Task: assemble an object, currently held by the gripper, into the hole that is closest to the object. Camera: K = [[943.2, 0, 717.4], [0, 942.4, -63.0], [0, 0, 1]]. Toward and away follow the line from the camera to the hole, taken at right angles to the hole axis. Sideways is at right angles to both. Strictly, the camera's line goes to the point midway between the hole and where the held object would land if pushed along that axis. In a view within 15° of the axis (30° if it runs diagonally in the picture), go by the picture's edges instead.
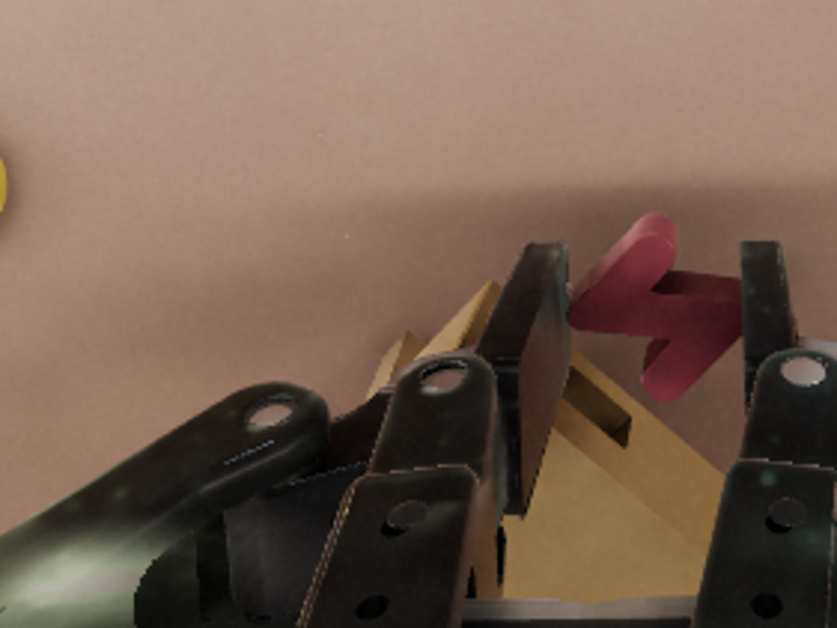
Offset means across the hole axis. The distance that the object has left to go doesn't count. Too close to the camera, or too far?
Too close.
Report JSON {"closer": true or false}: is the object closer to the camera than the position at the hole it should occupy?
{"closer": true}
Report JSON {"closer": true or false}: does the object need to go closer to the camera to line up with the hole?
{"closer": false}
